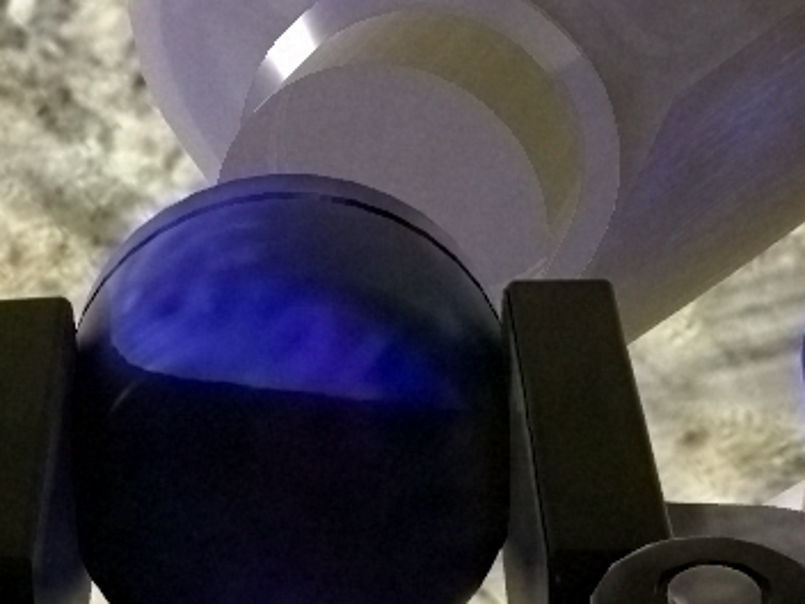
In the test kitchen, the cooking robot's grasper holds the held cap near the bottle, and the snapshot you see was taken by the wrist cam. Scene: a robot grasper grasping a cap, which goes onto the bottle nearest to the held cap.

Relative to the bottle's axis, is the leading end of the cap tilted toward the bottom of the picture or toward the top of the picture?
Up
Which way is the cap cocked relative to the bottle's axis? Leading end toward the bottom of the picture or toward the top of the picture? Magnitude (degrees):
Up, 5°
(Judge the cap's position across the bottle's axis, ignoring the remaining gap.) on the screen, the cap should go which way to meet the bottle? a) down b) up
b
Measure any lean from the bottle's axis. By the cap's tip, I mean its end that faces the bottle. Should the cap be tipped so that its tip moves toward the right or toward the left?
Its tip should move toward the right.
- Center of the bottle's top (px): [377, 228]
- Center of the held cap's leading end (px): [287, 371]
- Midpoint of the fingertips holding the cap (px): [284, 415]
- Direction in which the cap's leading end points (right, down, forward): [0.09, -0.51, 0.86]
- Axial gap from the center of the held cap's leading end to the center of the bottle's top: 19.0 mm
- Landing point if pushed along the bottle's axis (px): [349, 279]
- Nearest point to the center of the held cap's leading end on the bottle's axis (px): [316, 317]
